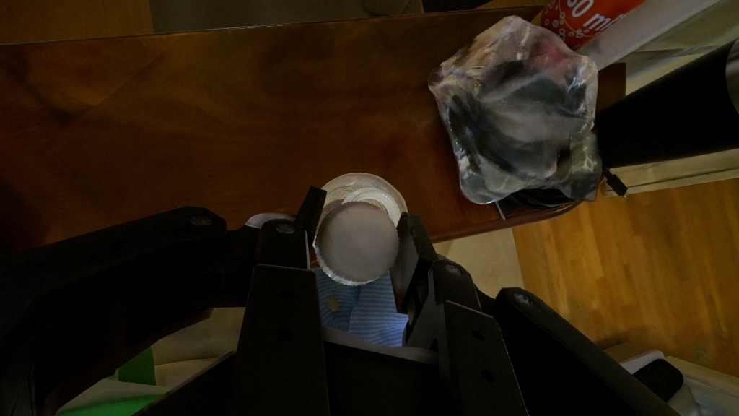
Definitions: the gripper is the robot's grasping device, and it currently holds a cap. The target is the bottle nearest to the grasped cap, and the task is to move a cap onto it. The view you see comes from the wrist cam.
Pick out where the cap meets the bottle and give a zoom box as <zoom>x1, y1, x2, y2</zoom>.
<zoom>210, 130, 410, 330</zoom>
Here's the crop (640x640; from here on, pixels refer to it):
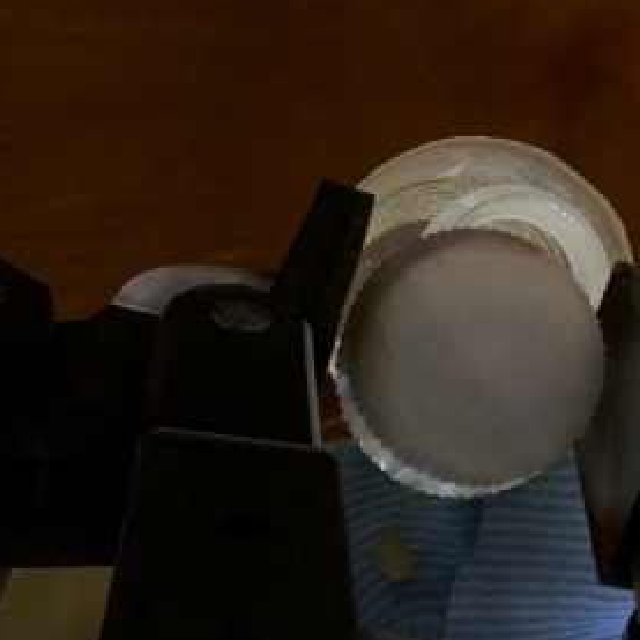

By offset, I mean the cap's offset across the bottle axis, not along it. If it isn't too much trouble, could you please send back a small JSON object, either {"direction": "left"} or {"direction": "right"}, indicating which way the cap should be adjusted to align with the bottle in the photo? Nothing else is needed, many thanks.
{"direction": "right"}

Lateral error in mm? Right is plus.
-12 mm

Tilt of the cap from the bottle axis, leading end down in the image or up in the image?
down

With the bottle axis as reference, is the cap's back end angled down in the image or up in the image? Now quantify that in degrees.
up, 11 degrees

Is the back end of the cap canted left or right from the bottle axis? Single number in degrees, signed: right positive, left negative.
2

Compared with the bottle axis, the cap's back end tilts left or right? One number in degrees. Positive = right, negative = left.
2

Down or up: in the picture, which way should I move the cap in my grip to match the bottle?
up

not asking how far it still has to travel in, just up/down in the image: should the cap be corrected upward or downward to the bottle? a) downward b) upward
b
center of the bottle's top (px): (526, 278)
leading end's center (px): (459, 373)
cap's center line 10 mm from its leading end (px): (472, 359)
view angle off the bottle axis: 11 degrees
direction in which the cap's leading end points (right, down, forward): [-0.19, 0.28, 0.94]

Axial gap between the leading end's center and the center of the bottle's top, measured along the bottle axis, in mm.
Hard to tell when looking along the axis: roughly 11 to 27 mm. A side view would help.
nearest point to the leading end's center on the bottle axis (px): (551, 269)
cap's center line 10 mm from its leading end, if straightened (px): (469, 375)
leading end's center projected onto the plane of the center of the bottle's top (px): (445, 370)
